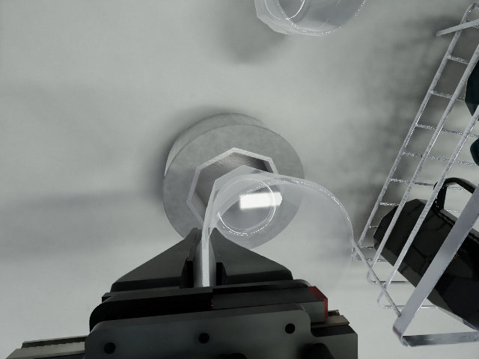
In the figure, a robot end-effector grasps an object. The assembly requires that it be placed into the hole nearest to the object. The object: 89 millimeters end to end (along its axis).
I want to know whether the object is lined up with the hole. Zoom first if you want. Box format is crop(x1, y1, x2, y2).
crop(90, 109, 340, 359)
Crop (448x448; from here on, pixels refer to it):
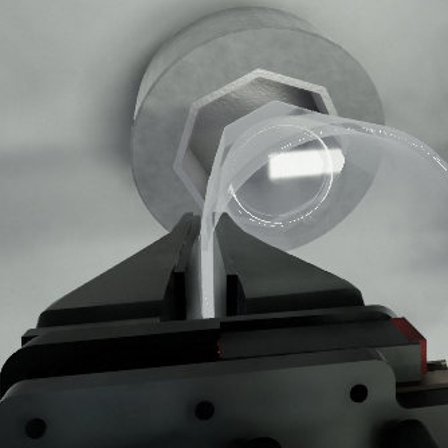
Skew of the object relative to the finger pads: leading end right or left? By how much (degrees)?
Left, 3 degrees
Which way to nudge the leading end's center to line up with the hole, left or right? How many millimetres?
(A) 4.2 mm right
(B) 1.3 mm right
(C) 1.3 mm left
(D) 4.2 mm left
D
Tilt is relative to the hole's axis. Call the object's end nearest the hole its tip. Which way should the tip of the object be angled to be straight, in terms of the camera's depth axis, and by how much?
Toward the camera, 10°
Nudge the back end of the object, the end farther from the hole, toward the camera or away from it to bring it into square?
Away from it
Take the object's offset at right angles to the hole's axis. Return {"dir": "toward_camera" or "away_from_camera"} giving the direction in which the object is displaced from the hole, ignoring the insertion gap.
{"dir": "away_from_camera"}
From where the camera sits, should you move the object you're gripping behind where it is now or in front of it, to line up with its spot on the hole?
In front
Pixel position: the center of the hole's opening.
(263, 154)
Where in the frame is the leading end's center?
(279, 169)
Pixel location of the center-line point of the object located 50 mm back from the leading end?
(307, 211)
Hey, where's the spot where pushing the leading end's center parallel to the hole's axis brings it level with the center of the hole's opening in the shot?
(276, 162)
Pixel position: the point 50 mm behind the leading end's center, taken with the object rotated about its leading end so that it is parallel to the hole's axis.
(307, 234)
